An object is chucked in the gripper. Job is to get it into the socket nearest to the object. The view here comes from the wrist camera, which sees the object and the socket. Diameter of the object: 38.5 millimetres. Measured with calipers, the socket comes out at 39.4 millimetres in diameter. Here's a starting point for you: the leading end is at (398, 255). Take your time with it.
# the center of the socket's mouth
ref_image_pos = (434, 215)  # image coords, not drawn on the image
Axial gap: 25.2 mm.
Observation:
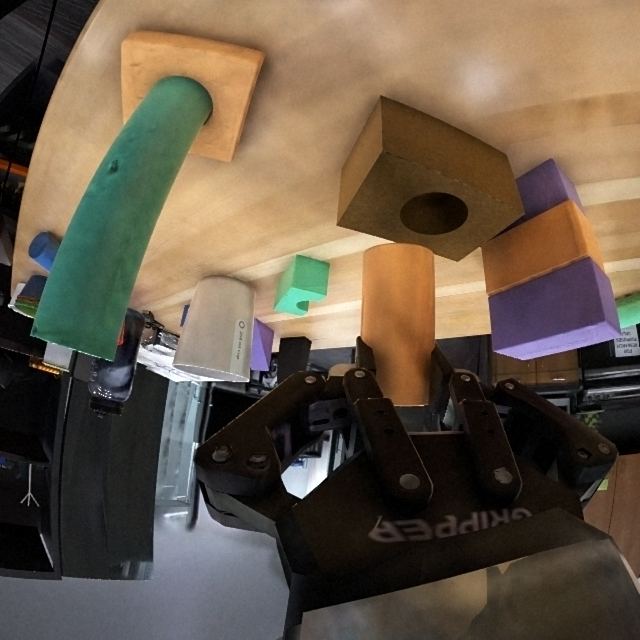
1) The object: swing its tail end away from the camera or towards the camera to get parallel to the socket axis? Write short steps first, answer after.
If it were straight, the object would be seen about 59° from end-on
It's seen about 71° from end-on
Its tail end leans 71 - 59 = 12° away from the camera, so its leading end points towards the camera
Final answer: towards
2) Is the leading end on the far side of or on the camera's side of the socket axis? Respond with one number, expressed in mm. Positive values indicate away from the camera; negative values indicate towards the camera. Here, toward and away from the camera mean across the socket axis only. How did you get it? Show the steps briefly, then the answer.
Leading end at (398, 255), socket at (434, 215)
Gap along the axis ≈ 25.2 mm
Pushed straight in, it lands at (397, 217)
Its miss has a component of 1.3 px away from the camera
Scale that way ≈ 1.07 px/mm
Offset = 1.3 / 1.07 = 1.2 mm
Final answer: 1.2
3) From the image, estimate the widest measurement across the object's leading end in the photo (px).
71 px
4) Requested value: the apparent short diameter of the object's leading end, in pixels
24 px
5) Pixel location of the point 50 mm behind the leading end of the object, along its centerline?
(396, 350)
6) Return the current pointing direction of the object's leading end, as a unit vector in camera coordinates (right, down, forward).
[0.06, -0.99, 0.13]
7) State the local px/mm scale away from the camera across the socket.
1.1
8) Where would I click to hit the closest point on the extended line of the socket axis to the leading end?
(437, 253)
